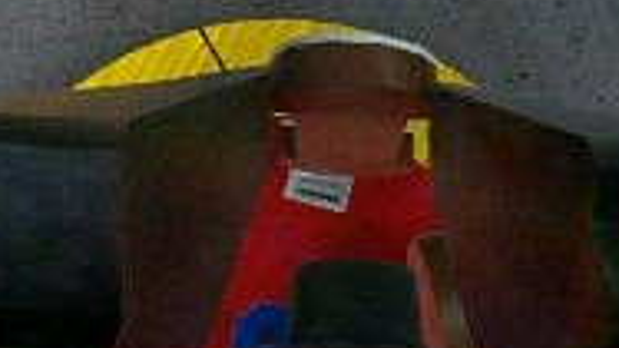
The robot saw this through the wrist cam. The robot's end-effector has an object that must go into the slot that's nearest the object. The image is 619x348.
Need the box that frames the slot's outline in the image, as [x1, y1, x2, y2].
[289, 168, 347, 206]
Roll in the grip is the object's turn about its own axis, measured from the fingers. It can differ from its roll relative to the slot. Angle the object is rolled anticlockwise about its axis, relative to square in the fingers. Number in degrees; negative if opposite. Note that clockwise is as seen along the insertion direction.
0
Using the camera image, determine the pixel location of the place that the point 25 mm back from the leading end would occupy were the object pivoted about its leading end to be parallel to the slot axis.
(347, 148)
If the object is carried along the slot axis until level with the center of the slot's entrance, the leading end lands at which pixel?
(343, 176)
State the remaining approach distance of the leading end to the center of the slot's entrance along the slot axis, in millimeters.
Hard to tell when looking along the axis: roughly 0 to 17 mm. A look from the side would help.
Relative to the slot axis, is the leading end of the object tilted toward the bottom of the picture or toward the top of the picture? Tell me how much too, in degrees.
0°
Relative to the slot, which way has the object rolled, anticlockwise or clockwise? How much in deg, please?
Anticlockwise, 12°
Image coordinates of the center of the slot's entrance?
(318, 187)
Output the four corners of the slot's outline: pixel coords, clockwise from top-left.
(296, 168), (347, 181), (340, 206), (289, 193)
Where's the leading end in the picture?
(343, 172)
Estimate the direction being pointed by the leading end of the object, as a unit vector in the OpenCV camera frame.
[-0.03, 0.29, 0.96]
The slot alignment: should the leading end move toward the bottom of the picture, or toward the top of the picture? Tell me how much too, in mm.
Down, 2.6 mm
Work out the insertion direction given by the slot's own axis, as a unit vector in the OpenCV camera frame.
[-0.04, 0.29, 0.96]
